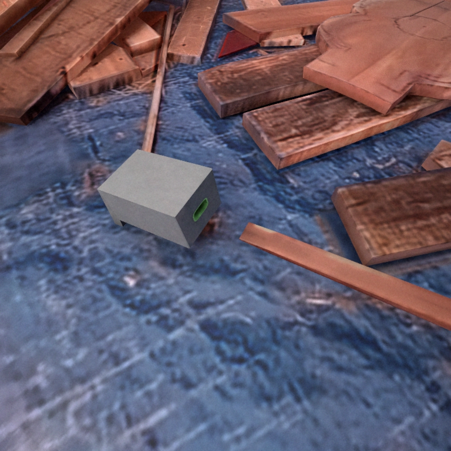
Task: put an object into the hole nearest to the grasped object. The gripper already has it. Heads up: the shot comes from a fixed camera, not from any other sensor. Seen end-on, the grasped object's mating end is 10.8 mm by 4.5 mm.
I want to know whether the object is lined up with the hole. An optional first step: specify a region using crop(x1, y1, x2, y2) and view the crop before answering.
crop(130, 140, 330, 340)
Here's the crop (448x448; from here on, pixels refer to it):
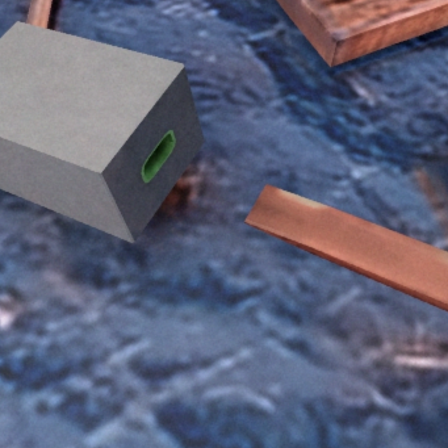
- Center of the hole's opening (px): (158, 156)
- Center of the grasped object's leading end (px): (255, 203)
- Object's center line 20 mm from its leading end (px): (347, 241)
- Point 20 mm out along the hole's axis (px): (236, 182)
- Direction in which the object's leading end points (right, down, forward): [-0.88, -0.37, 0.29]
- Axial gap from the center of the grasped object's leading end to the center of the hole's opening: 26.4 mm
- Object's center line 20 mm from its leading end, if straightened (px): (347, 234)

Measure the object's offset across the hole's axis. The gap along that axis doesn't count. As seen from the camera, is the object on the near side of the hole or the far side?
near

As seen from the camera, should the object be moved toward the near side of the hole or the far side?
far

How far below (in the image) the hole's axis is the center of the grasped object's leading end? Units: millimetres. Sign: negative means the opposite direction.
2.8

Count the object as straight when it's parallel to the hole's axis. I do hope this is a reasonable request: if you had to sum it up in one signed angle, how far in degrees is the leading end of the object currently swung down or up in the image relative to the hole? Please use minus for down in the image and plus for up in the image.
+3.7°

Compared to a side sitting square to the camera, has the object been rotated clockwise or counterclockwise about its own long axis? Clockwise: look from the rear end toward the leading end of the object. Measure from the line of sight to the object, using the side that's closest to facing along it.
Clockwise

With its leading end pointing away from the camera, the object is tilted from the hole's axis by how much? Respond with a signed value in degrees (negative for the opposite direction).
-7.4

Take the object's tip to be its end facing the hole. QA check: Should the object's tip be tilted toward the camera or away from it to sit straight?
The tip should be tilted 7.4° away from the camera.
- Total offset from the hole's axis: 3.5 mm
